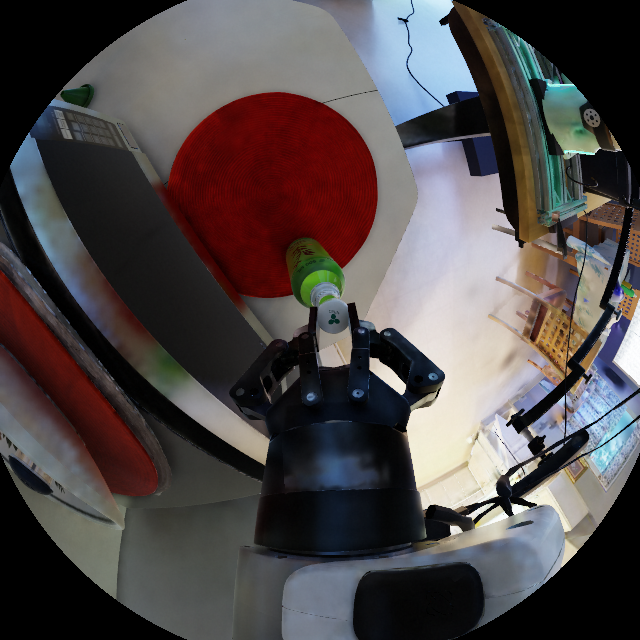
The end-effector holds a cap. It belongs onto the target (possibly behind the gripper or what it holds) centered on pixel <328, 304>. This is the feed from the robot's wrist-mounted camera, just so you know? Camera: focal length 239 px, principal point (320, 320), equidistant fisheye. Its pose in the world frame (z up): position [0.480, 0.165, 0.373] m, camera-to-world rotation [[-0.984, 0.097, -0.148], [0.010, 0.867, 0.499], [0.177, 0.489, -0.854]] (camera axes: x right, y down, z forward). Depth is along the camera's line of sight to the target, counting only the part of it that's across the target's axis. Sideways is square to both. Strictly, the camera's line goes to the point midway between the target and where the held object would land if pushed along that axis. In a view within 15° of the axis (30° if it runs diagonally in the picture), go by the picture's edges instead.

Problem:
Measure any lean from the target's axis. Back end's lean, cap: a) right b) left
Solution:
b
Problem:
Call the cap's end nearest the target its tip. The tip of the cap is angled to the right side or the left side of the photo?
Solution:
It is angled to the right side.
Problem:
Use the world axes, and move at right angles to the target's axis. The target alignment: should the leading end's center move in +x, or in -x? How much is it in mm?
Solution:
0.5 mm +x
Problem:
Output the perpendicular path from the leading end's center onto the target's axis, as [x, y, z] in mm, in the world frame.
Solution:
[0.5, -0.4, 0.0]
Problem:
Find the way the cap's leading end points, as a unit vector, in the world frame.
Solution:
[-0.23, 0.32, -0.92]
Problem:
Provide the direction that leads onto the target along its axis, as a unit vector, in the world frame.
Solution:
[0.00, 0.00, -1.00]
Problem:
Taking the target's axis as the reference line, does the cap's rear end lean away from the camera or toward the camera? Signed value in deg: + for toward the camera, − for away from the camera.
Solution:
+22.9
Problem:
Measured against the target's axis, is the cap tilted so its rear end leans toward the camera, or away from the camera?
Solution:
toward
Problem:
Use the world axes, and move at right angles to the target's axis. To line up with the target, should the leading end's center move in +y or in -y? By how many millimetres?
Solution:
0.4 mm -y
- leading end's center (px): (333, 314)
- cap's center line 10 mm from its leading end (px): (333, 316)
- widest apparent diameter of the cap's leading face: 32 px
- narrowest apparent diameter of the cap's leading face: 32 px
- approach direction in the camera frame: [-0.18, -0.49, 0.85]
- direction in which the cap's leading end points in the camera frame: [0.07, -0.19, 0.98]
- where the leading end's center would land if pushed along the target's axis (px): (329, 305)
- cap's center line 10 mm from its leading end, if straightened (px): (336, 319)
